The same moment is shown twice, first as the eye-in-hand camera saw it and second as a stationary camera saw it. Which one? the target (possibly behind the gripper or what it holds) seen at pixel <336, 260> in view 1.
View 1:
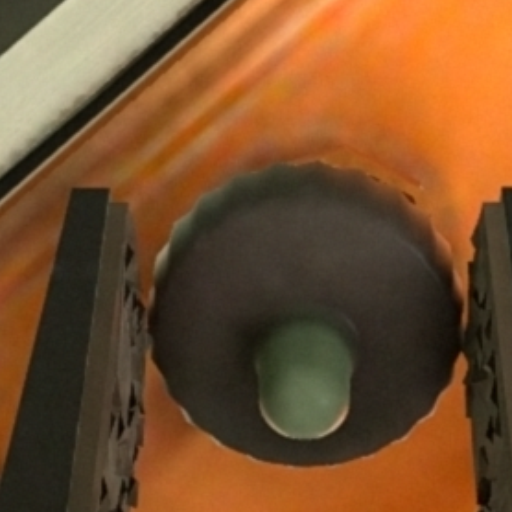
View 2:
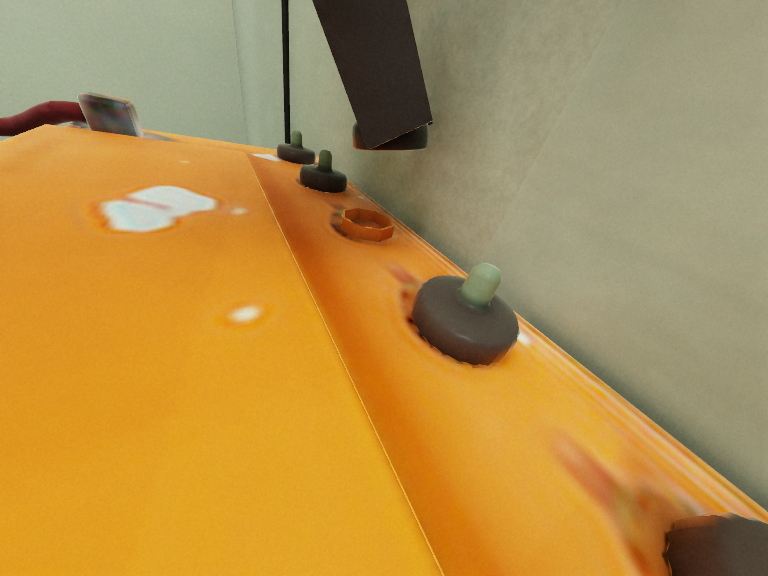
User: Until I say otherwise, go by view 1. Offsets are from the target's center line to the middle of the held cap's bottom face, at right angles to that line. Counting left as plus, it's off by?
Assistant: 4.1 mm

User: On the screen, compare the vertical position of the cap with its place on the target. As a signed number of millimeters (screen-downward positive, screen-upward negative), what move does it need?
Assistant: +3.4 mm

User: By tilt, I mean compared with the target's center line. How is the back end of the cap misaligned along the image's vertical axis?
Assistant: Tilted down

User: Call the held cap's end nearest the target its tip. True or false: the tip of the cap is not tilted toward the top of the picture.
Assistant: False

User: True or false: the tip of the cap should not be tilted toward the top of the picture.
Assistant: True
